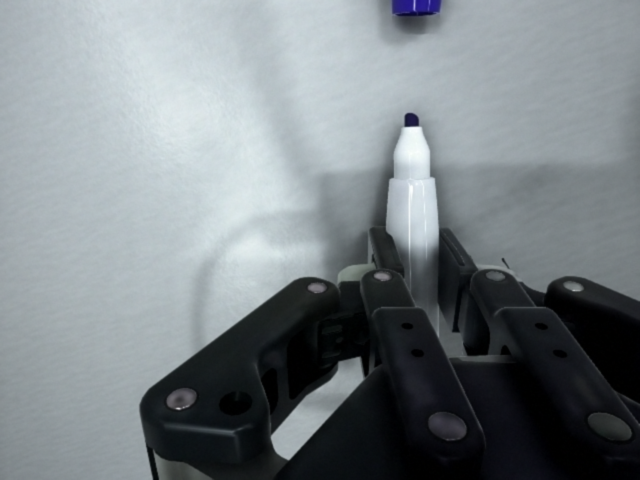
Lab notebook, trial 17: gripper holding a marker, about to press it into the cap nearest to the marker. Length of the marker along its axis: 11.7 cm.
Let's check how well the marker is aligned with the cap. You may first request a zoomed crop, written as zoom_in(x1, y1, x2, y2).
zoom_in(300, 0, 600, 300)
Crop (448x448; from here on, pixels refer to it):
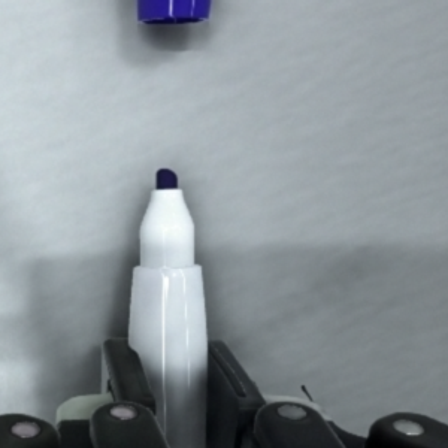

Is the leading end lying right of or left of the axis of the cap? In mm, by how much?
0.0 mm

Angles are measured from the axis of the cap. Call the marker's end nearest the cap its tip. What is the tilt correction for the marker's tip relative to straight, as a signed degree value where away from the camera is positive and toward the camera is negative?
-10°

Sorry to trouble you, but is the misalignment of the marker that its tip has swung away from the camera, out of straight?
Yes

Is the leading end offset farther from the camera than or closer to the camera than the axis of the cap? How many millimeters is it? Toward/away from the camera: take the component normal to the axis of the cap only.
Unclear from this view: probably between 7.0 mm closer and 8.0 mm farther. A closer look or another angle would help.

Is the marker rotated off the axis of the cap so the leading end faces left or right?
Left

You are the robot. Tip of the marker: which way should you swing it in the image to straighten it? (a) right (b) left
a

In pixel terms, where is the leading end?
(164, 168)

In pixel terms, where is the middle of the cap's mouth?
(172, 21)

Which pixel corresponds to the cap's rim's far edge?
(172, 23)

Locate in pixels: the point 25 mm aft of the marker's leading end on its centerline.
(165, 281)

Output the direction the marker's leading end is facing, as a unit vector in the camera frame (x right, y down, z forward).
[-0.04, -0.98, -0.17]

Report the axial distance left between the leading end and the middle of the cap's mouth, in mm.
29.5

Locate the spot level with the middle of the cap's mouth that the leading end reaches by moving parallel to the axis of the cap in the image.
(172, 21)
